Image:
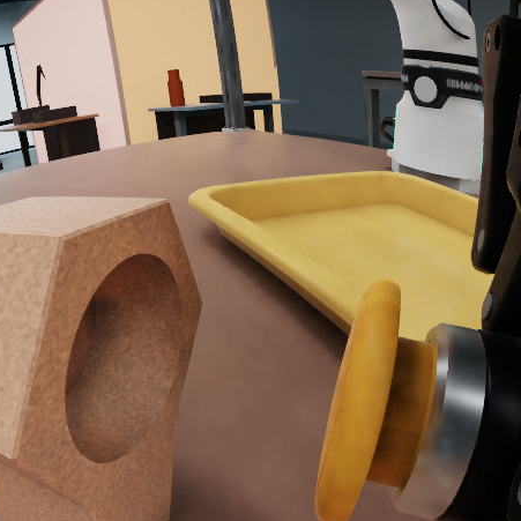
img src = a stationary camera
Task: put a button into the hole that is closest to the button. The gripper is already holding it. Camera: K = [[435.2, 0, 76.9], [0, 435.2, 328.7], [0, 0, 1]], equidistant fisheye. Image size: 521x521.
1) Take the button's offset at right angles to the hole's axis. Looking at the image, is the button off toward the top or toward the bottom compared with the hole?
It's off toward the top of the image.
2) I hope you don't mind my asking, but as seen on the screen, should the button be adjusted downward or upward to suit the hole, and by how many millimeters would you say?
Downward, 2.6 mm
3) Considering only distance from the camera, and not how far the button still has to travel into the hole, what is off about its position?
It is too close to the camera
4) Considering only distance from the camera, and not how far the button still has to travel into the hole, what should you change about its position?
Move it farther from the camera
